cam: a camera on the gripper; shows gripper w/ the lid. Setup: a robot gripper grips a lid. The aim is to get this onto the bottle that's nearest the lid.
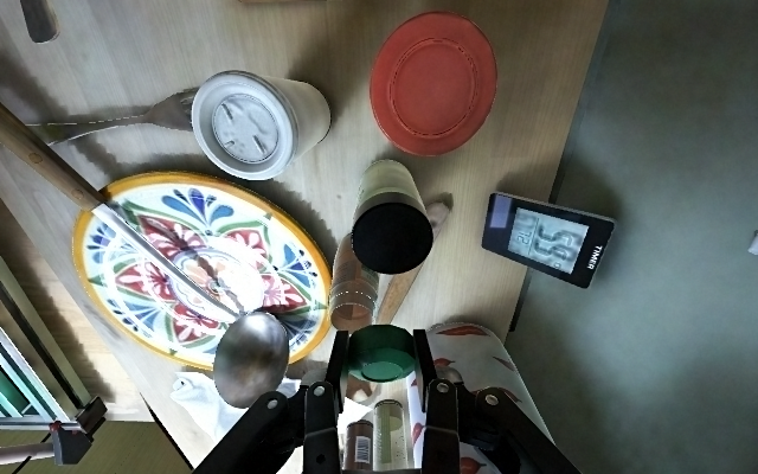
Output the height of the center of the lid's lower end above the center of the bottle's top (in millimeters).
28.4
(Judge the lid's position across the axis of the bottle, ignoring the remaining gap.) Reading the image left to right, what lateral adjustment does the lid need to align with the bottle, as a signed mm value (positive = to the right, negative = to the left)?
-20.0 mm
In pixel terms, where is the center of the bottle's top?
[351, 320]
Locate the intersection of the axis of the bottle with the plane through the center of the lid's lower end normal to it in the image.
[347, 354]
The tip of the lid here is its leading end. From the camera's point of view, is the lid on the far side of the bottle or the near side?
The near side
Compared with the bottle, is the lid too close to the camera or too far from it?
Too close
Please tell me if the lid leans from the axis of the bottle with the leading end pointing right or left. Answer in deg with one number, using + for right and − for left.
-1
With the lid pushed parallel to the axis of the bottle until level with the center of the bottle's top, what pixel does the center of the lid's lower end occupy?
[380, 310]
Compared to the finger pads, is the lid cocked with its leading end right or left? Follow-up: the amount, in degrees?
0°
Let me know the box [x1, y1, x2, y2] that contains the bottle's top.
[327, 302, 375, 337]
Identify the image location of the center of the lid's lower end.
[380, 343]
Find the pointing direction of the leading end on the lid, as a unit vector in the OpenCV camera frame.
[-0.02, -0.61, 0.79]
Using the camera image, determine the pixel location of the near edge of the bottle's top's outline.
[352, 301]
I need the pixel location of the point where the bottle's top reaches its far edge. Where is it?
[351, 337]
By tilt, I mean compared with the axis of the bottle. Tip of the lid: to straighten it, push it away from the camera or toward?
Away
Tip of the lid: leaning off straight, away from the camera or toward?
Toward
